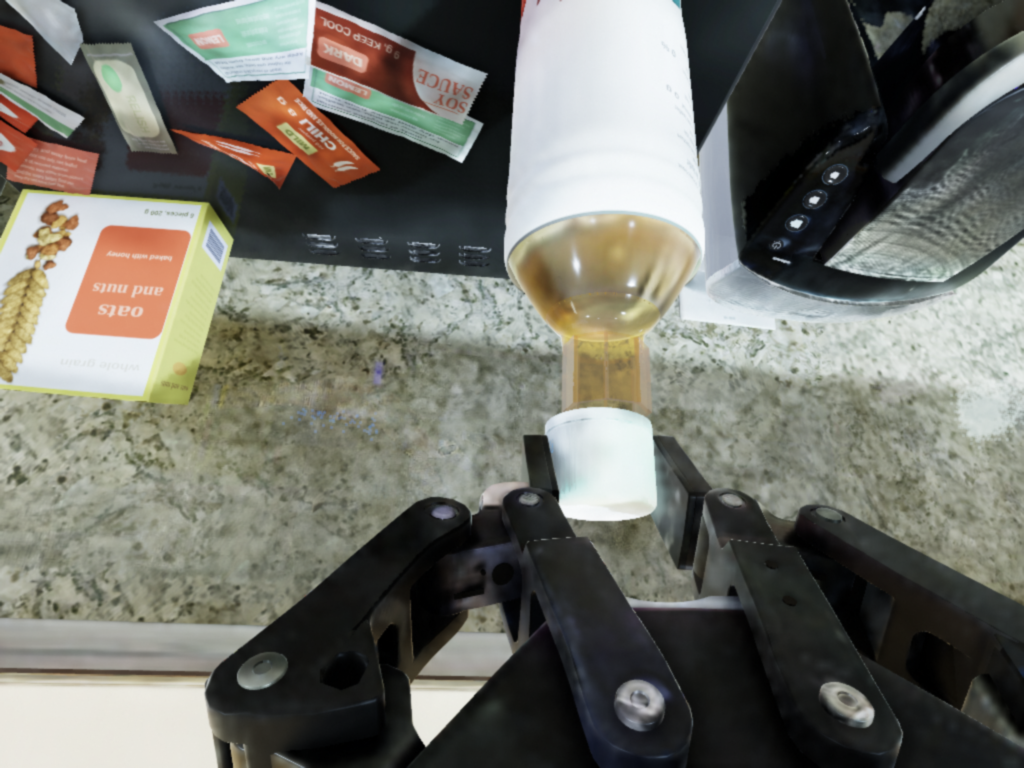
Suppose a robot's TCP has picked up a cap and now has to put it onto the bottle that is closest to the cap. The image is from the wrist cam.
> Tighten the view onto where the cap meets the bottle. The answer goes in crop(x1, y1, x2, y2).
crop(530, 330, 740, 540)
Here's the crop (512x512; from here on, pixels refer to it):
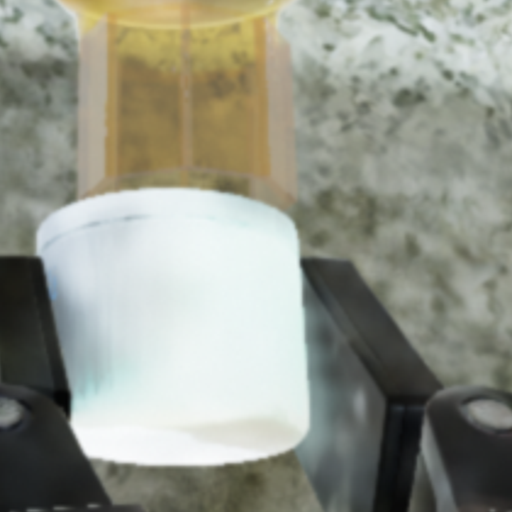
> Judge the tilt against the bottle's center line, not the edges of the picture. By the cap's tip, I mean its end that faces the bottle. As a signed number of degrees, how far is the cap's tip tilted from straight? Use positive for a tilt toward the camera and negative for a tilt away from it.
-6°
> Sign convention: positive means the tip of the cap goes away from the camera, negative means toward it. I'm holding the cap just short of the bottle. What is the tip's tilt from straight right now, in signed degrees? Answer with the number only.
6
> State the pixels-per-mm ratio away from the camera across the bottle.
2.5
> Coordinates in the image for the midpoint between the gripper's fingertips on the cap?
(154, 327)
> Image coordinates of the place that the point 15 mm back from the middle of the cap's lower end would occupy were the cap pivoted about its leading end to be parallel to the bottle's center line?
(166, 359)
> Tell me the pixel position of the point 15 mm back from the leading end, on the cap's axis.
(165, 356)
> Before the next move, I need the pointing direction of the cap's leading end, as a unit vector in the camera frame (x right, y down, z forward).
[0.06, -0.89, 0.45]
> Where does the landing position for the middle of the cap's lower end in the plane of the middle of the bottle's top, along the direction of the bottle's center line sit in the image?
(164, 202)
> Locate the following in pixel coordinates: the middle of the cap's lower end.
(164, 238)
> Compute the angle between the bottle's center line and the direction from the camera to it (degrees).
72
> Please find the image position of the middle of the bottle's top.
(185, 202)
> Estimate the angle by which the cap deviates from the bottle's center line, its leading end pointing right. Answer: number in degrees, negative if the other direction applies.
0
